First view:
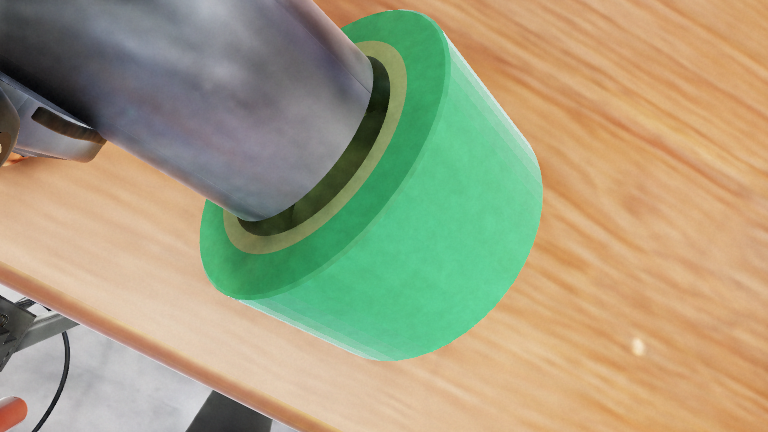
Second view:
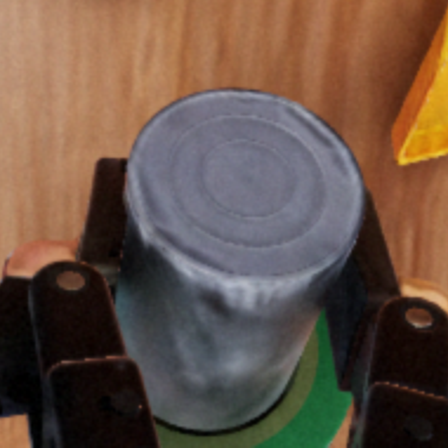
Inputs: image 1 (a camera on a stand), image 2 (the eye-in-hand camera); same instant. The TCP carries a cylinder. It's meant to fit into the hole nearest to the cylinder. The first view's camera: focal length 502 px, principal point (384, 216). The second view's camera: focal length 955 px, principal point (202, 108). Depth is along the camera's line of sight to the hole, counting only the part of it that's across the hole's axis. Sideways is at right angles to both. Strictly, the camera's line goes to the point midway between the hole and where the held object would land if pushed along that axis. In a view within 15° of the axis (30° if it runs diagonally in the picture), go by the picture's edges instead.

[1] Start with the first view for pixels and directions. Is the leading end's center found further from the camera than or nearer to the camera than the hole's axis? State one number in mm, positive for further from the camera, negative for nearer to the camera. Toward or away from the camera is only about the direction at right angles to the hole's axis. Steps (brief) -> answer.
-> The first view: leading end at (295, 132), hole at (305, 140)
The second view: leading end at (202, 338), hole at (201, 335)
Let g be the gap along the axis, d the offset away from the first view's camera, and s the offset downward in the first view
s ≈ -0.1 mm
In the first view it looks 2.7 mm out along the axis: 0.89 g + 0.46 d = 2.7
In the second view it looks -0.5 mm out along the axis: 0.45 g + 0.89 d - 0.03 s = -0.5
Solving: g = 4.5 mm, d = -2.8 mm
=> -2.8
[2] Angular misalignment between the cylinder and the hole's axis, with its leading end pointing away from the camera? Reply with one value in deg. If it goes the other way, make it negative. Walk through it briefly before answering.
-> If it were straight, the cylinder would be seen about 64° from end-on
It's seen about 66° from end-on
Its rear end leans 66 - 64 = 2° further from the camera, so its leading end points nearer to the camera
=> -2
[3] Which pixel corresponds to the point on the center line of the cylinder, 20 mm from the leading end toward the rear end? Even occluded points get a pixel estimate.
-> (216, 69)
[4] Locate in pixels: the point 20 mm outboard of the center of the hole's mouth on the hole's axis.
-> (232, 82)
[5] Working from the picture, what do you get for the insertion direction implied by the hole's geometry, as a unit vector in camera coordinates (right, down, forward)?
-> [0.61, 0.47, 0.63]
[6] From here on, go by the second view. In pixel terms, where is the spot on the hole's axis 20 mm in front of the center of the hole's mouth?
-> (213, 294)
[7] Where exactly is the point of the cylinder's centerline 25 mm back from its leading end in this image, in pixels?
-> (218, 281)
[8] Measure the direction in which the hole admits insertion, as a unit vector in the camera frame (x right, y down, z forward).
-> [-0.13, 0.62, 0.77]
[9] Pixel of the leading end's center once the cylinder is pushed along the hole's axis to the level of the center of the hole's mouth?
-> (199, 346)
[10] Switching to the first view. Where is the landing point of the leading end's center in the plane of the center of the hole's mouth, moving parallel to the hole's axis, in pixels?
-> (310, 143)
